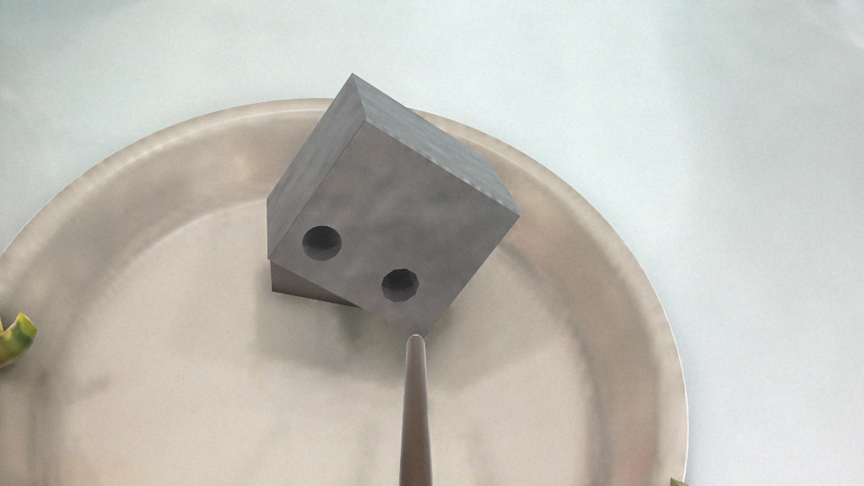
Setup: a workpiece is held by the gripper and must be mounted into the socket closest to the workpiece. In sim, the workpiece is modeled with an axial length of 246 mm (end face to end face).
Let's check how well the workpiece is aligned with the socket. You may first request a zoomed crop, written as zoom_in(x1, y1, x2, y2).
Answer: zoom_in(300, 240, 540, 480)
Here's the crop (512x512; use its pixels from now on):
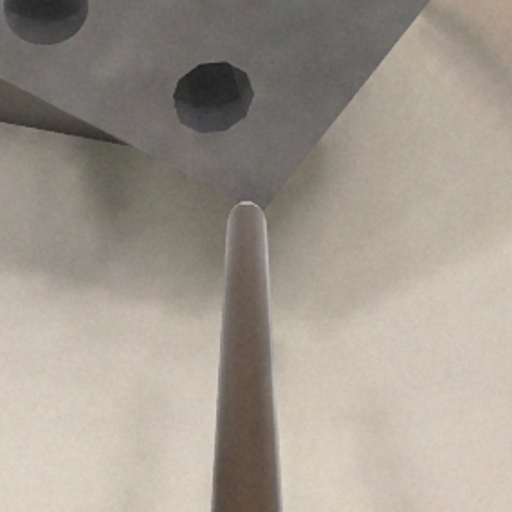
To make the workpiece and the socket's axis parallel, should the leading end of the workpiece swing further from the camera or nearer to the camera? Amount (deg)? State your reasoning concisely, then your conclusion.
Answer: If it were straight, the workpiece would be seen about 35° from end-on
It's seen about 23° from end-on
Its rear end leans 35 - 23 = 12° nearer to the camera, so its leading end points further from the camera
So: 12° nearer
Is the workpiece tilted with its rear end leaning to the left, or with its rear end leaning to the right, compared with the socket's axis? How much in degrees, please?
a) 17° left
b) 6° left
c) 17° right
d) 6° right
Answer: b
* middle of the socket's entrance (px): [212, 97]
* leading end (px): [246, 214]
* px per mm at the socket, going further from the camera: 7.3
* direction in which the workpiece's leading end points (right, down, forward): [-0.02, -0.28, 0.96]
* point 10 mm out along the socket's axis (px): [225, 142]
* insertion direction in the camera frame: [-0.17, -0.46, 0.87]
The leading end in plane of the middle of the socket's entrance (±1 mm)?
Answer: no
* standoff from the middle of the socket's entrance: 22.3 mm
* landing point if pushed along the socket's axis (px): [217, 110]
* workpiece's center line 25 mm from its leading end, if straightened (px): [287, 359]
